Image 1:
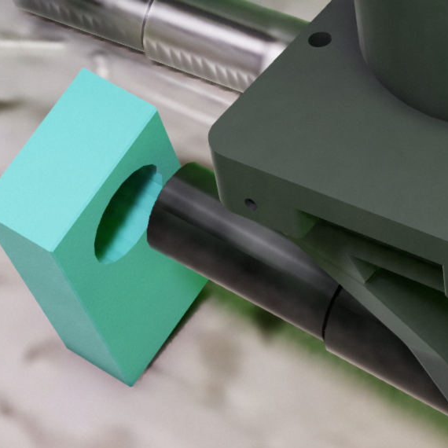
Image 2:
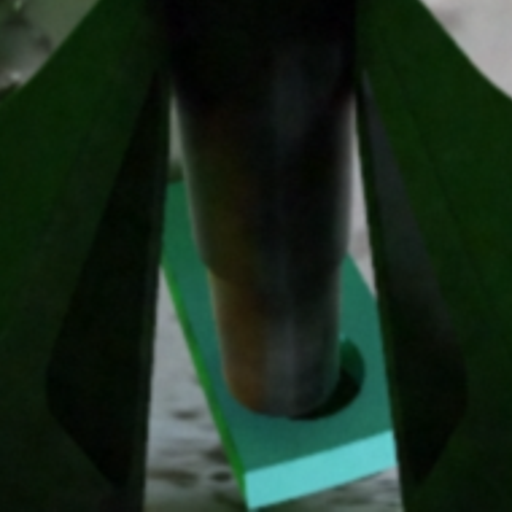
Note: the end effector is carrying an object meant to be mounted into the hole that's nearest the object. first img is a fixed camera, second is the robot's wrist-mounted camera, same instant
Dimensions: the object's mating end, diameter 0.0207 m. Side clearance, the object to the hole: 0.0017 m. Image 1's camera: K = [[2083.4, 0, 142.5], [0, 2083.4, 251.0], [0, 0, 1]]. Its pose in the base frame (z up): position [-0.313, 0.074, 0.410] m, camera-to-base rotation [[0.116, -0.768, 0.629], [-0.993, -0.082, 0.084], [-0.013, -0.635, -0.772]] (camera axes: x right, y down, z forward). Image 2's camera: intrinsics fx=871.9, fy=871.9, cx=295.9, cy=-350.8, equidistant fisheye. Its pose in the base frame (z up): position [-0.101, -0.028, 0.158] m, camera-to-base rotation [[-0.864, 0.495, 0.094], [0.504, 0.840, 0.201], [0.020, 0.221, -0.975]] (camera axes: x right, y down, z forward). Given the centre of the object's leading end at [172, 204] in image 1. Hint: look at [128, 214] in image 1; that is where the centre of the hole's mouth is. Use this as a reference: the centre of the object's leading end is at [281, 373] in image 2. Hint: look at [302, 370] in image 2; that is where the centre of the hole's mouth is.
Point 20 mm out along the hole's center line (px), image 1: [202, 256]
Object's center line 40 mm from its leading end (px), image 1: [329, 287]
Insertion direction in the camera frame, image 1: [-0.80, -0.46, 0.39]
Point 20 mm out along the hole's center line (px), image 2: [303, 320]
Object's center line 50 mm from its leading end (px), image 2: [271, 218]
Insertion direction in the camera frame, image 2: [-0.01, 0.98, 0.22]
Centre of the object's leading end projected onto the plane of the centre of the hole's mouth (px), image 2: [281, 393]
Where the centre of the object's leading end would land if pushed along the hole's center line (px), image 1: [139, 186]

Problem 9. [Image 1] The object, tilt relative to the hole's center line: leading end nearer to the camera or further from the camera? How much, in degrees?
0 degrees

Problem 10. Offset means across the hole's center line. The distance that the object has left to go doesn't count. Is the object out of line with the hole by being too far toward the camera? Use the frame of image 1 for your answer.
Yes

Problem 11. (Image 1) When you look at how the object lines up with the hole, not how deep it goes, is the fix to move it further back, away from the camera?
Yes

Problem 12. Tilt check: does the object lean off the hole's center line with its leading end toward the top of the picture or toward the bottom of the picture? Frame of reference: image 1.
Down

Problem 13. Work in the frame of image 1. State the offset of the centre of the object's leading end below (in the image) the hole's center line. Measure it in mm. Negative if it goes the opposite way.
-6.6

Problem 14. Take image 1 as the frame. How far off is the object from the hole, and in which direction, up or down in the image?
6.6 mm up

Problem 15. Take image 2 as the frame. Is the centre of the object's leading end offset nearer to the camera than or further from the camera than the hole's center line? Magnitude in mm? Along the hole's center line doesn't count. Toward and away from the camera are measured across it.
Nearer, 5.8 mm

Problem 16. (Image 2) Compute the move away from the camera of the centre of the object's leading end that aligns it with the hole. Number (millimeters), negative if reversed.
+5.8
